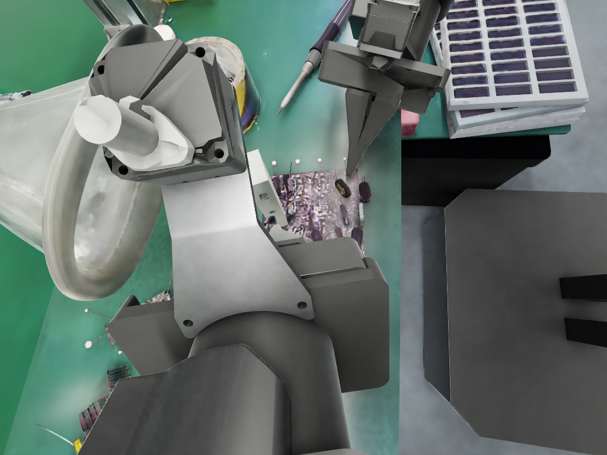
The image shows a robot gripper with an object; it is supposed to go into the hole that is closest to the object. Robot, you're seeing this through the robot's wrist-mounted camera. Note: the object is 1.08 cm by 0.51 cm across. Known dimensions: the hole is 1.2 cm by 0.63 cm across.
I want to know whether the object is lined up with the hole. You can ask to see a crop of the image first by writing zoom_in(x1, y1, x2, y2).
zoom_in(230, 160, 330, 260)
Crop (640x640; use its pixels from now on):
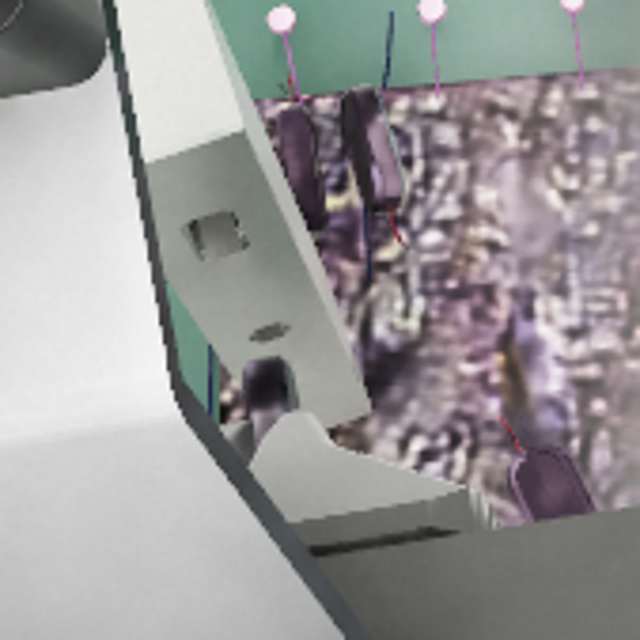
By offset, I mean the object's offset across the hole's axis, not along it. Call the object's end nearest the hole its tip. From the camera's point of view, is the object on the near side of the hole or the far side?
The far side.
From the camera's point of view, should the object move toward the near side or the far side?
Toward the near side.
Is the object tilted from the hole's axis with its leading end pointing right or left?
Right
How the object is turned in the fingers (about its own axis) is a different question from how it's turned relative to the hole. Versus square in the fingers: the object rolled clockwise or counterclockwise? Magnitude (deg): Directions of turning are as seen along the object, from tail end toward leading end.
0°
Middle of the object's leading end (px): x=267, y=360
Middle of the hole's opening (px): x=215, y=237
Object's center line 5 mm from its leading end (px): x=272, y=400
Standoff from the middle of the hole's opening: 1.32 cm
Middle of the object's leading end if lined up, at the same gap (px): x=248, y=339
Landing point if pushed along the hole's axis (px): x=235, y=261
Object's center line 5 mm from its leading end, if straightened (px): x=279, y=398
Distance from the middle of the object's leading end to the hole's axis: 0.83 cm
